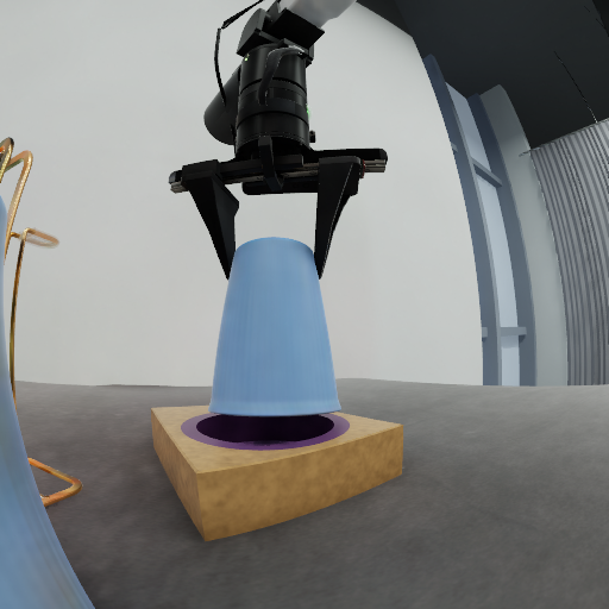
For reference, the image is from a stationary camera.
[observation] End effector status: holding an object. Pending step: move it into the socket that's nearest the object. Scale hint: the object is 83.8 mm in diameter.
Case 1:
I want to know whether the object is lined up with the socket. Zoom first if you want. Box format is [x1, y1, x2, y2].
[140, 110, 490, 460]
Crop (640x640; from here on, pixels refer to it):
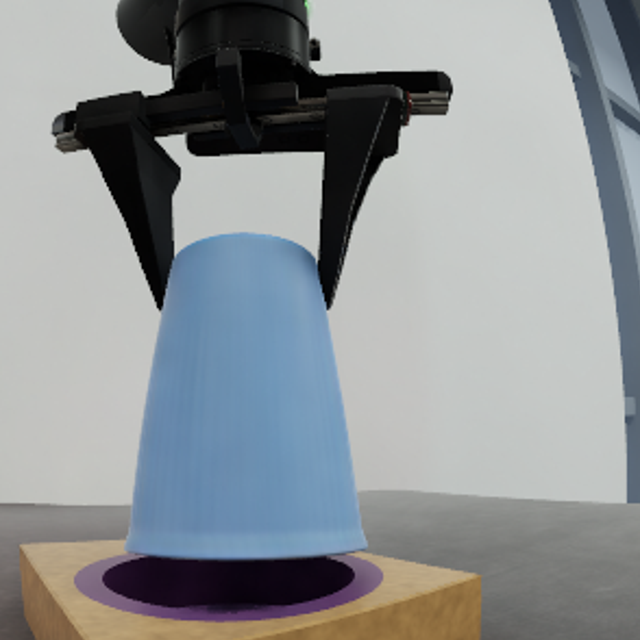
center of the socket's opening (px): x=228, y=573
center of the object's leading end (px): x=245, y=551
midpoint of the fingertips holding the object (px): x=246, y=313
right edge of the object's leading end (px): x=364, y=548
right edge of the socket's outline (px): x=352, y=569
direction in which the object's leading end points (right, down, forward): [0.02, 0.96, -0.27]
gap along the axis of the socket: 7.9 mm
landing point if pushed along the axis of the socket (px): x=246, y=573
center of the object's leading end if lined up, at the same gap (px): x=227, y=552
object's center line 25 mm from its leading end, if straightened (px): x=244, y=481

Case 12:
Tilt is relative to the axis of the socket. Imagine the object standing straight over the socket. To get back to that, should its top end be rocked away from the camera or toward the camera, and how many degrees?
Toward the camera, 8 degrees.

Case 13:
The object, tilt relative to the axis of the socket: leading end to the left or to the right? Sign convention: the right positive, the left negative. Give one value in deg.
-1

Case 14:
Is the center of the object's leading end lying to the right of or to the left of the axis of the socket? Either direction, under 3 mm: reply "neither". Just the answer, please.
right

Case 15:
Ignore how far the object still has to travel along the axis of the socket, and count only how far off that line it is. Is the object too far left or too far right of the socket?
right
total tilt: 8 deg
